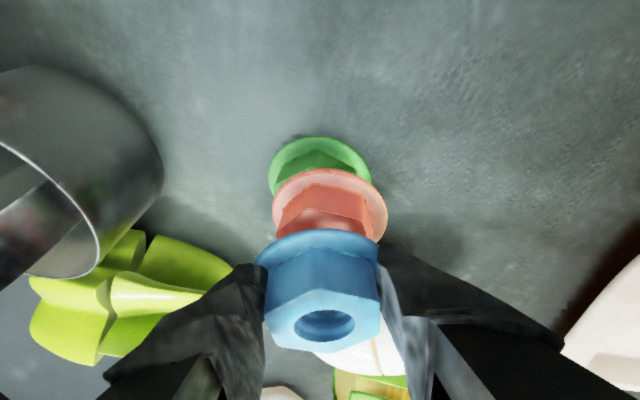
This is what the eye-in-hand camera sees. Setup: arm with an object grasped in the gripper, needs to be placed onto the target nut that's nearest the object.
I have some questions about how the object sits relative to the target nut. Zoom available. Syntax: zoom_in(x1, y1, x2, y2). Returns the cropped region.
zoom_in(200, 130, 430, 360)
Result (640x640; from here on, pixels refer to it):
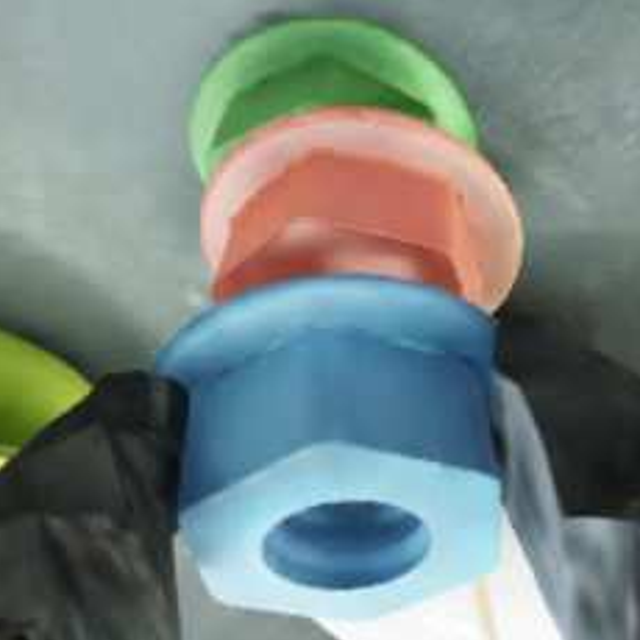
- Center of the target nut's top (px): (344, 327)
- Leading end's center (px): (337, 407)
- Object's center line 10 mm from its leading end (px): (344, 510)
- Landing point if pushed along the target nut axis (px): (347, 338)
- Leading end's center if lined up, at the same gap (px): (333, 395)
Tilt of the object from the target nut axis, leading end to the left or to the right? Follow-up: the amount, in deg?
Left, 10°
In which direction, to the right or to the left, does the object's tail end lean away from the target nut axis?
Right
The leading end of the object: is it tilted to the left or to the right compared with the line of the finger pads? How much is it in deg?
Right, 1°
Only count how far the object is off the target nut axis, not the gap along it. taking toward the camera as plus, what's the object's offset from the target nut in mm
-2 mm
